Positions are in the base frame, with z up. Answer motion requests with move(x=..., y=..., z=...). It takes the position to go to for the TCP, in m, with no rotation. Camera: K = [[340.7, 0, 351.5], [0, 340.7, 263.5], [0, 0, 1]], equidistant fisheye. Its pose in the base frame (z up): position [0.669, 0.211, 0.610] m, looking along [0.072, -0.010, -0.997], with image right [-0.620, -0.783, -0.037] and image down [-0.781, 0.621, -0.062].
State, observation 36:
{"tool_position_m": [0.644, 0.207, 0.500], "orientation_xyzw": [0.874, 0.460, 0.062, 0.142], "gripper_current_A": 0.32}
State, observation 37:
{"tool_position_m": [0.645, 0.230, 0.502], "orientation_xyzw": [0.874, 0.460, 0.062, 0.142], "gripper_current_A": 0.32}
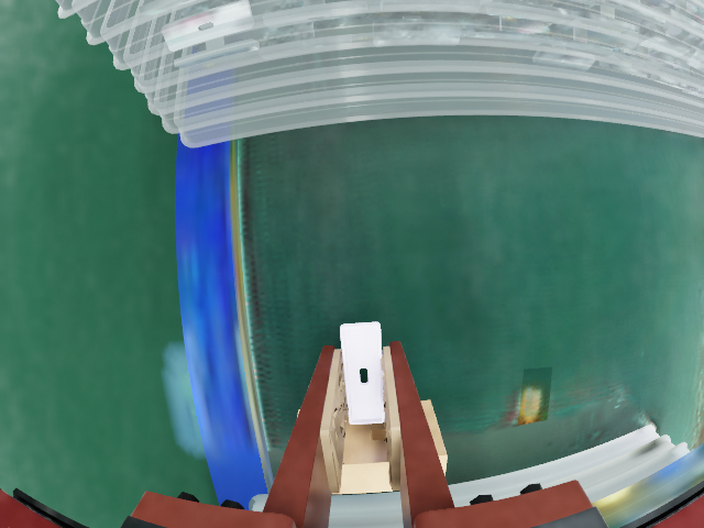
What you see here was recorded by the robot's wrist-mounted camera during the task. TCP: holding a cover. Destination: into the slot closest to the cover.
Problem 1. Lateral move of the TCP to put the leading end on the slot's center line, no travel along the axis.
move(x=0.641, y=0.224, z=0.502)
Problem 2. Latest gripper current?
0.32 A
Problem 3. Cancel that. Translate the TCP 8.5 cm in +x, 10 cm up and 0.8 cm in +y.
move(x=0.730, y=0.238, z=0.602)
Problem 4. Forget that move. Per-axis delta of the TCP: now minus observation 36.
[0.001, 0.023, 0.002]
